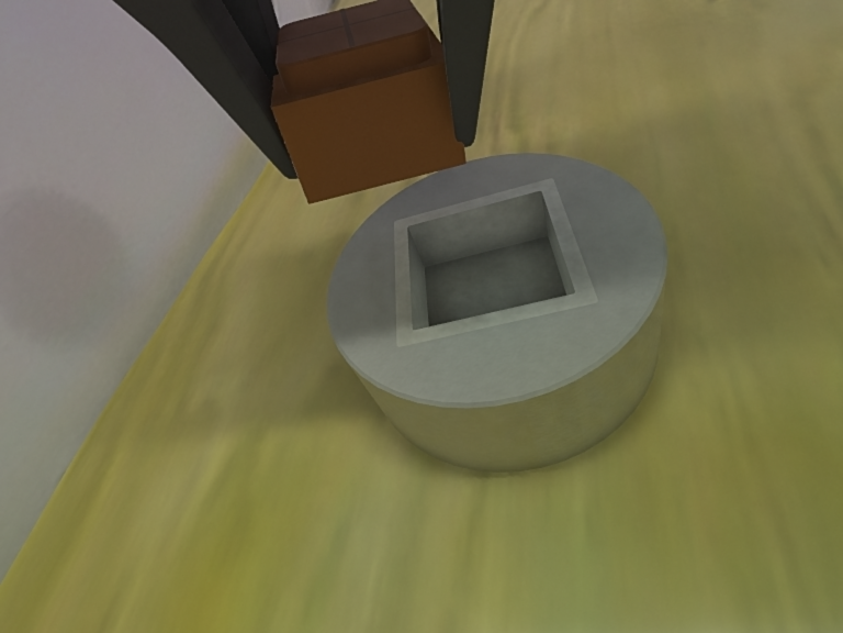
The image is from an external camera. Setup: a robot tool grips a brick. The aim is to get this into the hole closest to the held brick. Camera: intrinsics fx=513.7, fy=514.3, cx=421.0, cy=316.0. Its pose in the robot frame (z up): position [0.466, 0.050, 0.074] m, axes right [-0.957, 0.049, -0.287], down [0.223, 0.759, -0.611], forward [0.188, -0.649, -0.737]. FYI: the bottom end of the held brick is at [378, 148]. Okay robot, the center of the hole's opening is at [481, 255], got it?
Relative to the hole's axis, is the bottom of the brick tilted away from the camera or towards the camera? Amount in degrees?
towards, 4 degrees

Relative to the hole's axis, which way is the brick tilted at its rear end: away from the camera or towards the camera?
away

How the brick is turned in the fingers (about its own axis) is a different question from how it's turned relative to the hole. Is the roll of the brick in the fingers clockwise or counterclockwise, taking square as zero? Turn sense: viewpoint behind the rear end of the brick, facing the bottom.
counterclockwise

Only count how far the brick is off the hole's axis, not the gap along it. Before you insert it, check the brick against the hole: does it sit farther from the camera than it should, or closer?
Farther

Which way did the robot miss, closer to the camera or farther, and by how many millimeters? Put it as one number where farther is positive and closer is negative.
+20.5 mm

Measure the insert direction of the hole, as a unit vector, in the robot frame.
[0.00, 0.00, -1.00]

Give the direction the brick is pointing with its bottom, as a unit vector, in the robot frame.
[0.12, 0.09, -0.99]

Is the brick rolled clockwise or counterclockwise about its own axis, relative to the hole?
counterclockwise

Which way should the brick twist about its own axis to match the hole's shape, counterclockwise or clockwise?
clockwise

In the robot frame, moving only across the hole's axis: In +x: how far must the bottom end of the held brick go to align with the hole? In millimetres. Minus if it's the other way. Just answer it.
-16.1

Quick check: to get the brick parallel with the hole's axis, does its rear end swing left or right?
left

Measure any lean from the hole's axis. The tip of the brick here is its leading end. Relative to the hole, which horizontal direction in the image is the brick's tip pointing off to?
Left

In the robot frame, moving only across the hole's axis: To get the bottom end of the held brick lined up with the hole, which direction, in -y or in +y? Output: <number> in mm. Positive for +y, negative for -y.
18.3

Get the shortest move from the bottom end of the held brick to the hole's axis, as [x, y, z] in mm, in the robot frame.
[-16.1, 18.3, 0.0]

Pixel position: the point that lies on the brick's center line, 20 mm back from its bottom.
[353, 50]

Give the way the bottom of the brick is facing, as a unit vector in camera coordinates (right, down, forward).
[0.18, 0.70, 0.69]

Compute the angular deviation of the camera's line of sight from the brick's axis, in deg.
65 degrees

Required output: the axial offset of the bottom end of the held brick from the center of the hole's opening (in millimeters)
21.0 mm

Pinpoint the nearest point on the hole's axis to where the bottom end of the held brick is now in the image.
[458, 177]

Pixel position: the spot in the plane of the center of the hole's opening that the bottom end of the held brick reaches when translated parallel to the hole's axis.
[407, 221]

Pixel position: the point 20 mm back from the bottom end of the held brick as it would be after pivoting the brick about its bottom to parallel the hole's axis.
[340, 57]
